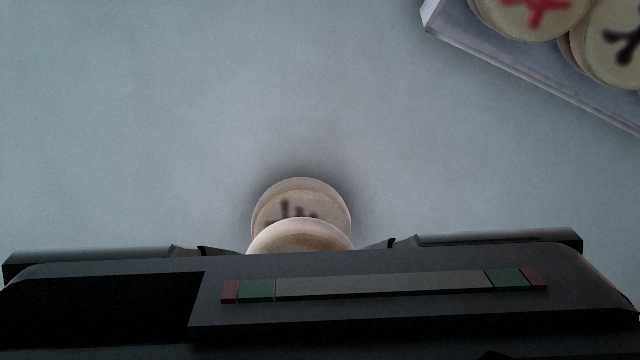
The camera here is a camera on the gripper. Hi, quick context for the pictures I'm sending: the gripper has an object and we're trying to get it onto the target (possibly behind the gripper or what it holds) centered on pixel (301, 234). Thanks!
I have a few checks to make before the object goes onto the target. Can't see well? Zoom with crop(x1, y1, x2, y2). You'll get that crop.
crop(120, 90, 390, 360)
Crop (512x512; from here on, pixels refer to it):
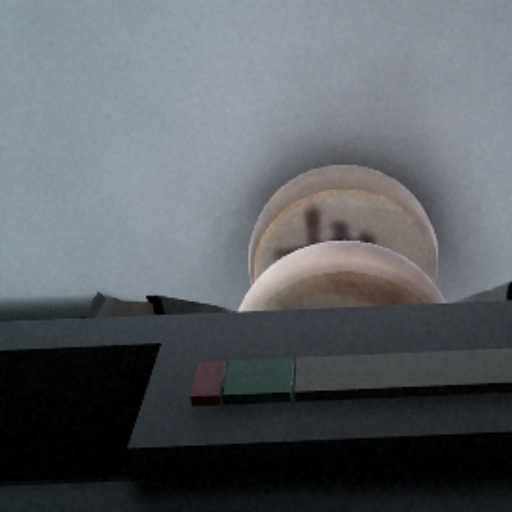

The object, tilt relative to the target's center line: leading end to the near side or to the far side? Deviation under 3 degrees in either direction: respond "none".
none

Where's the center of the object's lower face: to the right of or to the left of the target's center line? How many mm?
Left, 0.4 mm

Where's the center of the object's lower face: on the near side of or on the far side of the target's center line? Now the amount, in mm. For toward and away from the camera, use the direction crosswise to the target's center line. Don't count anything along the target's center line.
Near side, 3.9 mm

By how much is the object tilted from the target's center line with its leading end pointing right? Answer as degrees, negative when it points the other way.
0
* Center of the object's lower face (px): x=343, y=337
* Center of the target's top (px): x=344, y=274
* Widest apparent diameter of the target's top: 186 px
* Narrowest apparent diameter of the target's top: 167 px
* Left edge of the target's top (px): x=250, y=278
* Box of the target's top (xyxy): [250, 188, 436, 357]
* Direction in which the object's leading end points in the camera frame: [-0.03, -0.33, 0.94]
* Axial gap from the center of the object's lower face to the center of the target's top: 26.4 mm
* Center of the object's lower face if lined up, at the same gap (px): x=348, y=365
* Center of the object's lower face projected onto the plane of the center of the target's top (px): x=340, y=249
